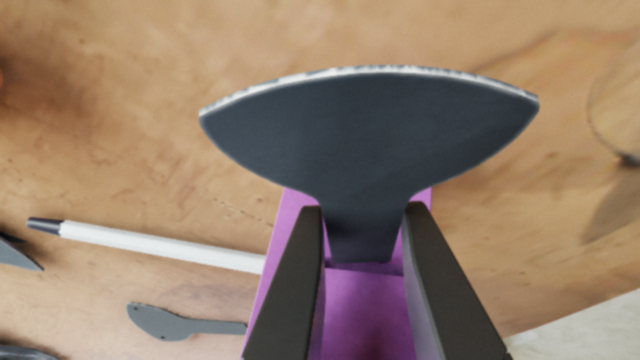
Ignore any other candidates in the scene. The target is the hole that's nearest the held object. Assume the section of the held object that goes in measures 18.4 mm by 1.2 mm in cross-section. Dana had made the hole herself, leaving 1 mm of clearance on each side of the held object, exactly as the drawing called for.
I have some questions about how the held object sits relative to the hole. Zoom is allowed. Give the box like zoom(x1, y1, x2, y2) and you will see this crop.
zoom(210, 0, 540, 330)
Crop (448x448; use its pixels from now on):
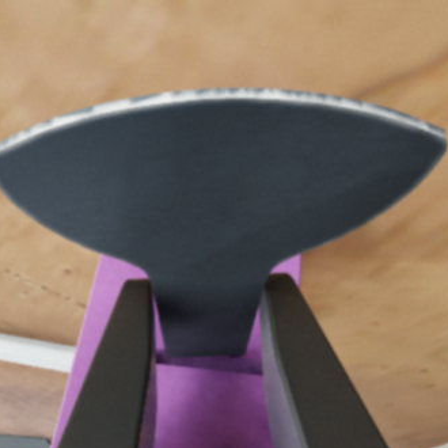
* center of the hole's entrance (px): (207, 361)
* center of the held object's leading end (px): (205, 353)
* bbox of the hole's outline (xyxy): [149, 347, 266, 376]
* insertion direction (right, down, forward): [0.06, 0.64, 0.77]
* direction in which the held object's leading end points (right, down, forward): [0.05, 0.46, 0.89]

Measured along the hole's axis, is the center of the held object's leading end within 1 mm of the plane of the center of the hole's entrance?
yes
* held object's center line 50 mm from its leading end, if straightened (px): (204, 146)
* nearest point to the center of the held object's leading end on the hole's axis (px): (207, 361)

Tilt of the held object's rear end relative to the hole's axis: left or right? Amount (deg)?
right, 1 degree

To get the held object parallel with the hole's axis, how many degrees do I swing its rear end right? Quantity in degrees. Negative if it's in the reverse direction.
-1

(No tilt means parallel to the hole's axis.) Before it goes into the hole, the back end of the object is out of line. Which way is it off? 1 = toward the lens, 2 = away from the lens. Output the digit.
1

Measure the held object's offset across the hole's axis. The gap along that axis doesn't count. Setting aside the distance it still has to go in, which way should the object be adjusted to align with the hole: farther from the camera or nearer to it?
Nearer

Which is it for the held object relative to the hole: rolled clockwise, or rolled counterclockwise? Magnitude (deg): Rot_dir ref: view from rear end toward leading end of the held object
counterclockwise, 9 degrees

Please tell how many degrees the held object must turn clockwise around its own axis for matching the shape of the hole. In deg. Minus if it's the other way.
9
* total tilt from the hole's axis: 12 degrees
